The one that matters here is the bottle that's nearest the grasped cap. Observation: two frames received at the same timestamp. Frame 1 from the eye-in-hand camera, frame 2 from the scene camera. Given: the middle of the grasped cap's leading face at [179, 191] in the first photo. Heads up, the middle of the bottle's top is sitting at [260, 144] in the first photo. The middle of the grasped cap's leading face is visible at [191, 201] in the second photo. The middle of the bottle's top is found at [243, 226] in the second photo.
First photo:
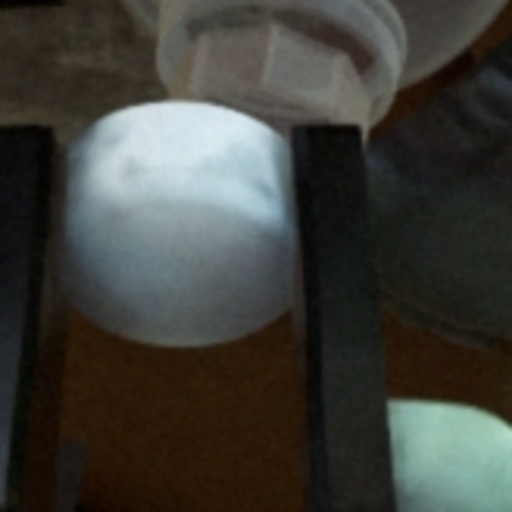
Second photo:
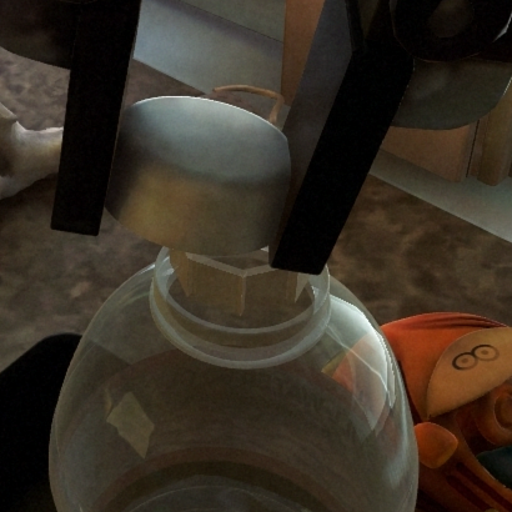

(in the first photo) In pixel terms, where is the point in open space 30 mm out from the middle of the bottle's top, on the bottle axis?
[211, 416]
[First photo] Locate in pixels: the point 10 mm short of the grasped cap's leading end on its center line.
[177, 268]
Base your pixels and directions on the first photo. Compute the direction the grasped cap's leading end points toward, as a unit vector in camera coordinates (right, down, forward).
[0.04, -0.62, 0.78]
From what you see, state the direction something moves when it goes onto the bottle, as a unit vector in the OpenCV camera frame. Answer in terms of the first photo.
[0.21, -0.72, 0.66]
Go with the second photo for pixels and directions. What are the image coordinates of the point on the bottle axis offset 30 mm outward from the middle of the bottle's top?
[255, 46]
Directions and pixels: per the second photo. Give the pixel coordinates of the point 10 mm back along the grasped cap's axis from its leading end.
[205, 140]
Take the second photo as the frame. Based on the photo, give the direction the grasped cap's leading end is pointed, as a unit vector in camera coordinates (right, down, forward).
[-0.15, 0.85, 0.50]
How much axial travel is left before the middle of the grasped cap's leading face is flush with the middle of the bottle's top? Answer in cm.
0.59 cm
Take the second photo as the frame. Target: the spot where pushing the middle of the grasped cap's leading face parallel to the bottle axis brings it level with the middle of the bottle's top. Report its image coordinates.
[190, 233]
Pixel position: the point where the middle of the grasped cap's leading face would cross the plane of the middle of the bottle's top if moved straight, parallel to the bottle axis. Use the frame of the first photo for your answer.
[189, 145]
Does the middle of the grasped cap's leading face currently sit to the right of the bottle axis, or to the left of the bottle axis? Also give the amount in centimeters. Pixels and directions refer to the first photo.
left, 0.74 cm
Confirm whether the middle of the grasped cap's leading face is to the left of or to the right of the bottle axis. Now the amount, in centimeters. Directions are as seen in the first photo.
left, 0.74 cm
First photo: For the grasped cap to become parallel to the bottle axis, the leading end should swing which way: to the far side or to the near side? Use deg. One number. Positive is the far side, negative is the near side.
-9.8
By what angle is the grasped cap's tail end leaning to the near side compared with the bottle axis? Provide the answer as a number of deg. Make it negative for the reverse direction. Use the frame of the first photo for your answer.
9.8
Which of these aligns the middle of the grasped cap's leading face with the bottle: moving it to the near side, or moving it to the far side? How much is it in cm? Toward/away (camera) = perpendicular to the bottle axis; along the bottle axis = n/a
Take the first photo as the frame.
near side, 0.30 cm
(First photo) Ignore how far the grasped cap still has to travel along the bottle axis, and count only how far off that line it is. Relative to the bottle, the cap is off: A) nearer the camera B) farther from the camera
B
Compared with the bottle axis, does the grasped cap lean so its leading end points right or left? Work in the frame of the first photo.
left
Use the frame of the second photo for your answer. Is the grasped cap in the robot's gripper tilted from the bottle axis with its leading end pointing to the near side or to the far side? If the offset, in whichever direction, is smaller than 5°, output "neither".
near side
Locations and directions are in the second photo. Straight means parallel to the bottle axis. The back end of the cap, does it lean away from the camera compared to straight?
Yes
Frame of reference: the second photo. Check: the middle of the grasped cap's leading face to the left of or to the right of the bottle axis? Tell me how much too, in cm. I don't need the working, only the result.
left, 0.77 cm
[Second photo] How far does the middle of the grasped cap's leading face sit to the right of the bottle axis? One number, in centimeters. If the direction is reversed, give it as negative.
-0.77
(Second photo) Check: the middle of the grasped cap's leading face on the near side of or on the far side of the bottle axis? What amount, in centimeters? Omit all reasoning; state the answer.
near side, 0.21 cm
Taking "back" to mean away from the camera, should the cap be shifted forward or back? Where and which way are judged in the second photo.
back
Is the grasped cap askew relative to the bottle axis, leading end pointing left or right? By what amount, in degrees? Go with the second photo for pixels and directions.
left, 10.2°
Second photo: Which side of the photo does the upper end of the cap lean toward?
The right.
